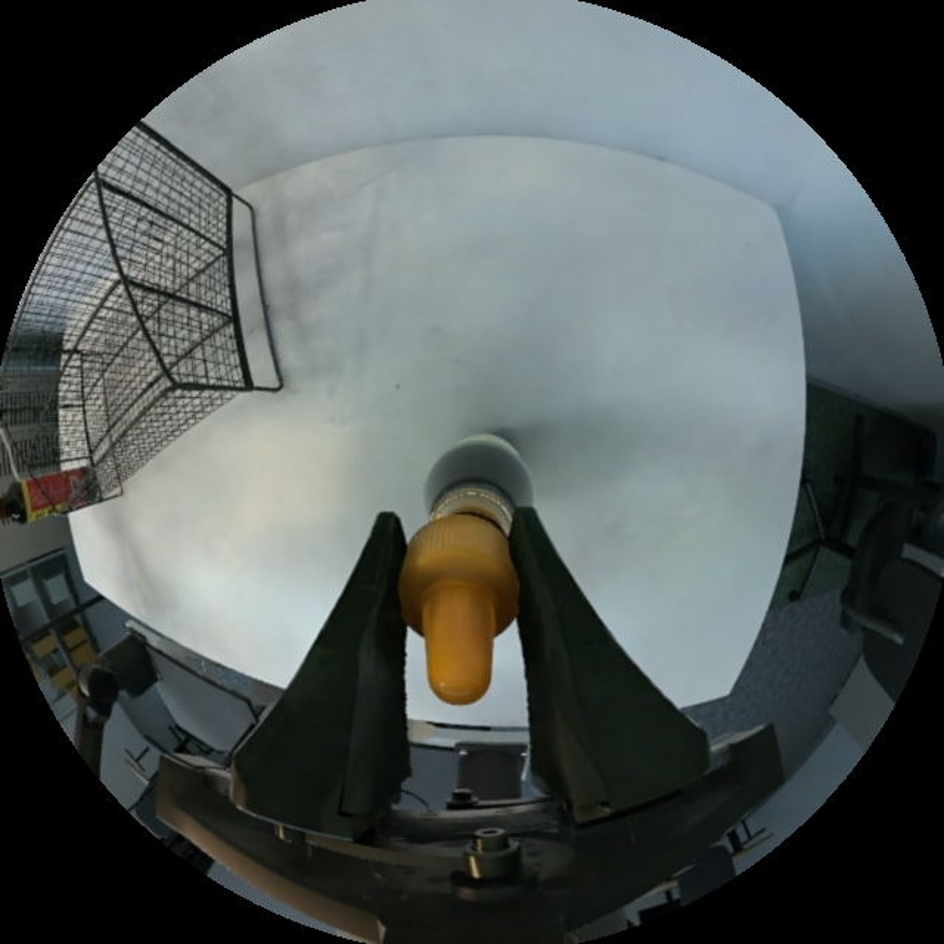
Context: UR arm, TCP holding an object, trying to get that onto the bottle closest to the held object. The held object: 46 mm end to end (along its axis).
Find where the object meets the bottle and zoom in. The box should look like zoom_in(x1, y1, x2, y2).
zoom_in(320, 490, 600, 770)
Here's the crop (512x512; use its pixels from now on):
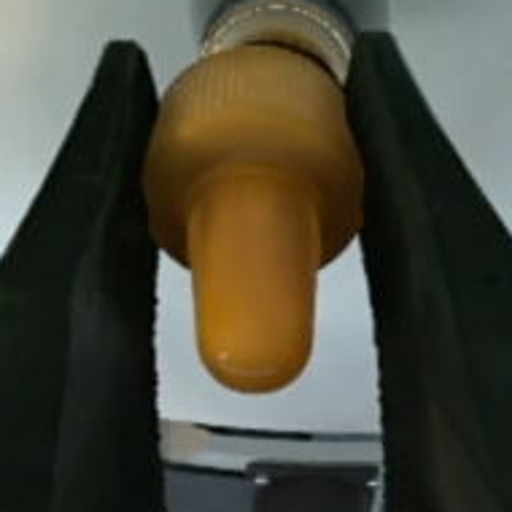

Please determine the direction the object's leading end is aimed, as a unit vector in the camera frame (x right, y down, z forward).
[-0.04, -0.27, 0.96]

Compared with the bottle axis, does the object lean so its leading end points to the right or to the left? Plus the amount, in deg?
Left, 7°

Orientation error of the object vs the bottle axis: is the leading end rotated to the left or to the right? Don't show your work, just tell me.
Left

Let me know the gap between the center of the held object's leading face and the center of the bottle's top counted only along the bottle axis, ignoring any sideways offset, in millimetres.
5.0 mm

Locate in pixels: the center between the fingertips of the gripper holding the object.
x=250, y=73

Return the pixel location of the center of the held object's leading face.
x=253, y=134

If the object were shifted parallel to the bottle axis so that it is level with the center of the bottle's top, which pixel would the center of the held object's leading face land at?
x=256, y=122

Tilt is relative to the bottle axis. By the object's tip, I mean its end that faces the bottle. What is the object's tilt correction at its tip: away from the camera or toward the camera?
The tip needs 5° away from the camera.

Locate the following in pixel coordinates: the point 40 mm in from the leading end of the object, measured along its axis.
x=254, y=333

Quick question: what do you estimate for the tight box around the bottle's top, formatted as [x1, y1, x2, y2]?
[193, 39, 348, 181]

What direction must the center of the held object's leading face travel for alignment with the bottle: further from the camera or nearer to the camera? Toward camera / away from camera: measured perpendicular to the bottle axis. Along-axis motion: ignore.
Nearer

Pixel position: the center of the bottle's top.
x=270, y=114

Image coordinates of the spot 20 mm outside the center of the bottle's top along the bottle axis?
x=258, y=172
